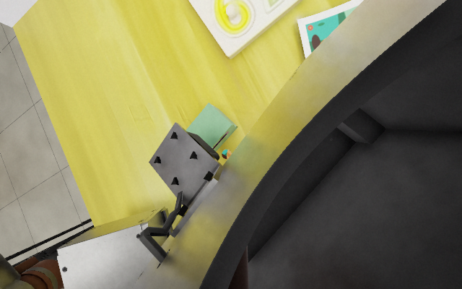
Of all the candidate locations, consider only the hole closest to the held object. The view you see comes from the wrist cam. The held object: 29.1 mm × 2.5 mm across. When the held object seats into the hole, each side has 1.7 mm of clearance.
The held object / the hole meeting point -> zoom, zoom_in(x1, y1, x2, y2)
zoom_in(160, 90, 260, 190)
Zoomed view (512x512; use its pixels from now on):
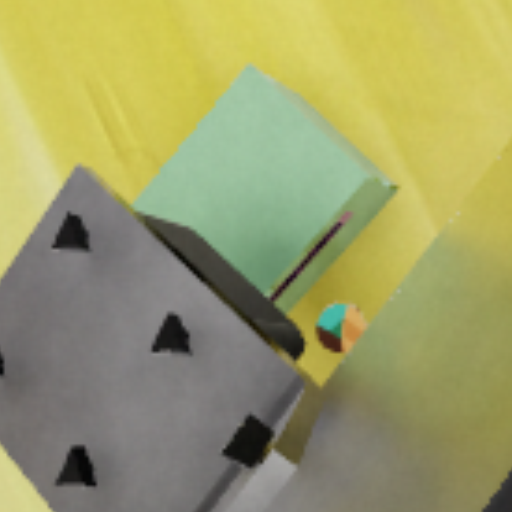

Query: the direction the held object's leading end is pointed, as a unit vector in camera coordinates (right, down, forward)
[-0.80, -0.60, 0.00]

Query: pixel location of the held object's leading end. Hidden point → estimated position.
x=322, y=313

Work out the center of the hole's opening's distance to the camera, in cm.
17.0 cm

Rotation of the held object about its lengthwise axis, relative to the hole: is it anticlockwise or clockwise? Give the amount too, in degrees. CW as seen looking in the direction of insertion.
0 degrees

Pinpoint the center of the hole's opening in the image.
x=288, y=280

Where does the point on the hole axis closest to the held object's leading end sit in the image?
x=324, y=315

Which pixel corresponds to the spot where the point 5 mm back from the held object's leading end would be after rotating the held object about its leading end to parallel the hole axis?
x=340, y=330

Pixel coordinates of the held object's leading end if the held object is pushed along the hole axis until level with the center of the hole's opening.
x=285, y=277

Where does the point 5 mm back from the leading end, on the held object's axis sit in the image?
x=342, y=328

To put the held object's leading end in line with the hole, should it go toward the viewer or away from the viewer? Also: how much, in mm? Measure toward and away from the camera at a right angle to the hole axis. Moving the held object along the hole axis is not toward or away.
Hard to tell from this view: probably between 5.0 mm toward and 11.0 mm away. A closer look or another angle would help.

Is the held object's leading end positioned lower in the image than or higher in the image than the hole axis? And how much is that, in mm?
0.1 mm higher

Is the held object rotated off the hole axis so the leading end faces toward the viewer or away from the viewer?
Toward

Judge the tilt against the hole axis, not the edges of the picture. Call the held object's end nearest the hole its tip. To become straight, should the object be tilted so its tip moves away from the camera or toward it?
It should be tilted so its tip moves away from the camera.

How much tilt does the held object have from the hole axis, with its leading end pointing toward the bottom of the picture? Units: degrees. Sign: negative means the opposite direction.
7

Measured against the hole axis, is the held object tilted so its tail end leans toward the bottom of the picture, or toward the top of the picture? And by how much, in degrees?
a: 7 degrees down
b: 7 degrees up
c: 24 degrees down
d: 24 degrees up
b

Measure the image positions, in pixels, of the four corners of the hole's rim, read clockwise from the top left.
x=337, y=222, x=344, y=223, x=243, y=335, x=233, y=338
